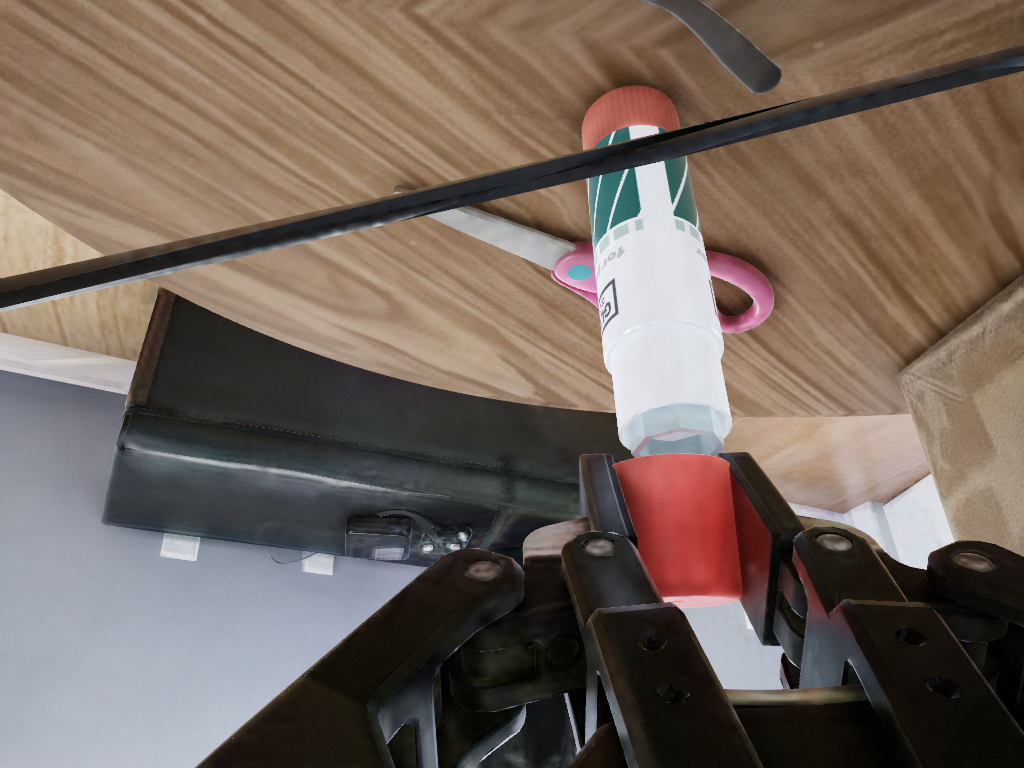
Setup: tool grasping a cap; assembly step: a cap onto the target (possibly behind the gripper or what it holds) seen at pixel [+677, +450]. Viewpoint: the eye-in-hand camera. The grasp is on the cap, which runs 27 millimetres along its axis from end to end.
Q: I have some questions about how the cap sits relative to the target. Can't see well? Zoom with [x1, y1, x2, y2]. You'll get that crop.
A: [520, 360, 830, 670]
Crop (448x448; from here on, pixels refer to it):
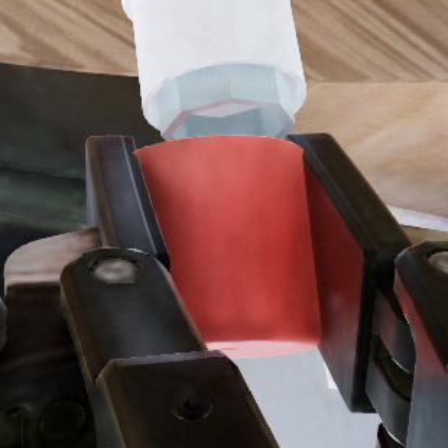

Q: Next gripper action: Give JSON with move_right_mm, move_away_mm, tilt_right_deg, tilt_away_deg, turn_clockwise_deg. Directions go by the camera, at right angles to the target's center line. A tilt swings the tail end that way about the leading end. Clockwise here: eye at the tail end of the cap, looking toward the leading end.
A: {"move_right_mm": 3.0, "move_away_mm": -2.7, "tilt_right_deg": 2, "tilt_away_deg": -11, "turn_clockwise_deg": 0}

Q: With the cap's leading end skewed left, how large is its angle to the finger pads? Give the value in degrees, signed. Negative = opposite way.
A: 0.2

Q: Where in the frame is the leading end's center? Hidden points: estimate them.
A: [210, 160]

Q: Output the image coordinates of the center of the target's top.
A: [227, 130]

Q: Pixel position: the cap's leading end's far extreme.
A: [215, 181]

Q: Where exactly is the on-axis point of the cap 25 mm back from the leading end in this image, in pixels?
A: [227, 339]

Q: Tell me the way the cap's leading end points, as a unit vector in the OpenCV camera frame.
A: [-0.02, -0.93, 0.36]

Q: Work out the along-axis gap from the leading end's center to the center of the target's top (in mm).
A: 3.0 mm
